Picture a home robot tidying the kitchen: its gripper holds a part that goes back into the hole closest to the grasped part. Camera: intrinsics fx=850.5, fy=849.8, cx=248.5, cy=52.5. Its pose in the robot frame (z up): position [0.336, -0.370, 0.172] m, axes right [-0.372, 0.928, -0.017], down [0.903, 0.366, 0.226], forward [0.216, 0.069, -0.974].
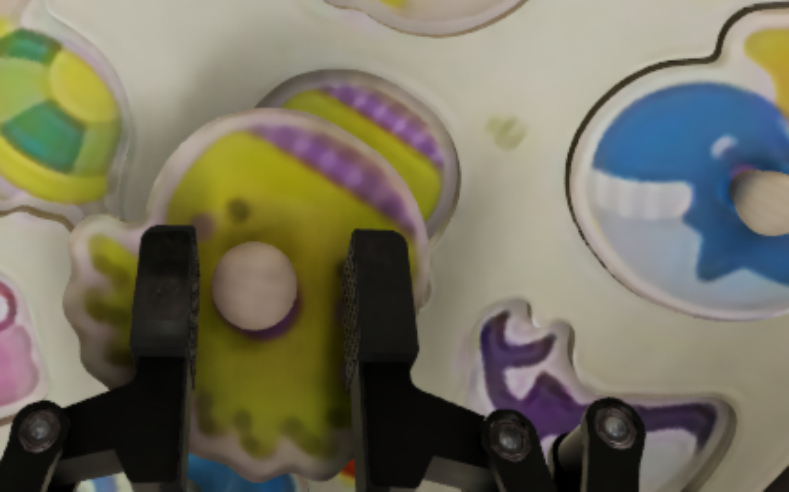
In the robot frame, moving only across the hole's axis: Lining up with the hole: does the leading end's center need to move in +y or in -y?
+y
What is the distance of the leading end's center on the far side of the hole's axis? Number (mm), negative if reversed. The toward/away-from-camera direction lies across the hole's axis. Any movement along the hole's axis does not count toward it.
-3.9
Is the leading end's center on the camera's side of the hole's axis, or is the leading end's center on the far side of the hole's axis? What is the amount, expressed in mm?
3.9 mm to the camera's side
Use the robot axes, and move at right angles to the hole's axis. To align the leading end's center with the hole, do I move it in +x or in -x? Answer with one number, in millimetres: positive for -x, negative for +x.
2.5
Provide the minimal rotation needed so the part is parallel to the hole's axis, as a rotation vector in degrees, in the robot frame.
[-7, 19, 0]
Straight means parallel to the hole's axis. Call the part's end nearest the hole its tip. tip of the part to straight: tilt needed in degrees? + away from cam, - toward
-21°
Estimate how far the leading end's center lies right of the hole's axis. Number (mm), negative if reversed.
-13.7
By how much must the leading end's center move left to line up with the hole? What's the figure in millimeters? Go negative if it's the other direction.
-13.7
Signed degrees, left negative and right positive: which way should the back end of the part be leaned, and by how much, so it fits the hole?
-2°
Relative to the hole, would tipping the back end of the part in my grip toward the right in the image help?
No
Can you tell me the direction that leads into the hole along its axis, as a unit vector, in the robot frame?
[0.00, 0.00, -1.00]
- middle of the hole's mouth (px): (321, 211)
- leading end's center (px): (252, 294)
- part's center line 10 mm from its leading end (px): (252, 304)
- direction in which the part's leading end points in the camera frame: [0.00, 0.13, 0.99]
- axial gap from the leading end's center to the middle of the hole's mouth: 40.2 mm
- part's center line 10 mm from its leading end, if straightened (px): (251, 327)
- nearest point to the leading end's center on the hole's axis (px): (337, 311)
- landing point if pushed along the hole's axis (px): (254, 197)
